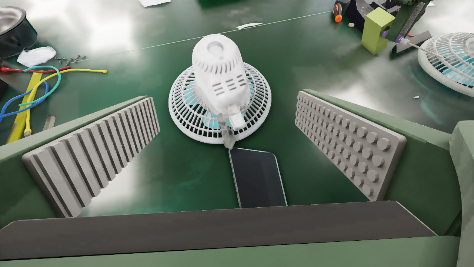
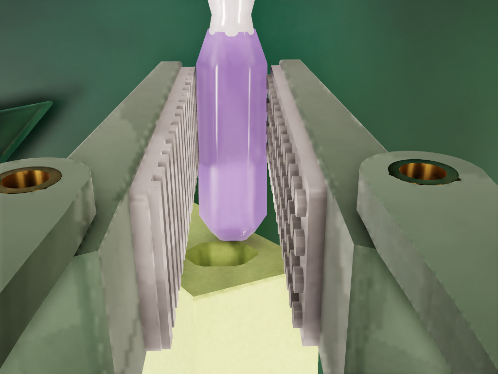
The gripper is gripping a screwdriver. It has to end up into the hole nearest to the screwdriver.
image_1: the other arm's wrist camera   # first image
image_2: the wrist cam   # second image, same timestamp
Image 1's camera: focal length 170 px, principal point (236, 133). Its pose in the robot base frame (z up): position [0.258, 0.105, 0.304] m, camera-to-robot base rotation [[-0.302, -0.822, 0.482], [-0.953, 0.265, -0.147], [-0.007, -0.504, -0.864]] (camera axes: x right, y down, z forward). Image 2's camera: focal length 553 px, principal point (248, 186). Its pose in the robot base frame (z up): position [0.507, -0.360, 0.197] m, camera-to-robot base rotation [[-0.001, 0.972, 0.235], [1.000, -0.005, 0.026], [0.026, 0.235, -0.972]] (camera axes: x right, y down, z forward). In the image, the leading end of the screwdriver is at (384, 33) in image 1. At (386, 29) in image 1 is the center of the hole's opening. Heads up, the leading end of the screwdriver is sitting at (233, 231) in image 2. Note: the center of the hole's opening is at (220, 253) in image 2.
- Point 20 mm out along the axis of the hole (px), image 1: (392, 33)
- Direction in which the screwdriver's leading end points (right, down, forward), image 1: [-0.30, -0.72, 0.63]
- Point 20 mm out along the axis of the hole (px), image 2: (219, 169)
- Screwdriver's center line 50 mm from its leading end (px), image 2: (231, 19)
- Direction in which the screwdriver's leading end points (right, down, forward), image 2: [0.00, 0.92, 0.40]
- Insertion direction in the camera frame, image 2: [0.01, 0.97, 0.24]
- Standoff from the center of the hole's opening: 2.9 mm
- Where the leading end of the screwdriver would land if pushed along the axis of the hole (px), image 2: (233, 242)
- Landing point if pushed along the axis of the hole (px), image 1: (383, 32)
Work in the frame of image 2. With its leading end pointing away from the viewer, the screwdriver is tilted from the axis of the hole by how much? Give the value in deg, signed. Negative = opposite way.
+10
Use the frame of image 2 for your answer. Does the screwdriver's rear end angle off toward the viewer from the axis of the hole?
Yes
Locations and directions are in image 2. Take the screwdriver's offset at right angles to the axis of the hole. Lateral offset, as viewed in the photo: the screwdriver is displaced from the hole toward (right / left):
Right
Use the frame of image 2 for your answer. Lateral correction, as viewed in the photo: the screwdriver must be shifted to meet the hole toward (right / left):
Left
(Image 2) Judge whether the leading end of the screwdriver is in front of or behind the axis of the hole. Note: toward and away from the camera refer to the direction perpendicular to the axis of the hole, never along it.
Behind
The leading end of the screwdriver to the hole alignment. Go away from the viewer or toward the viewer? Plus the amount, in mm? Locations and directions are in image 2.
Toward, 7.5 mm
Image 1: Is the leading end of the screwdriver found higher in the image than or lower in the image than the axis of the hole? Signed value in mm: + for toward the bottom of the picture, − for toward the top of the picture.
+8.0
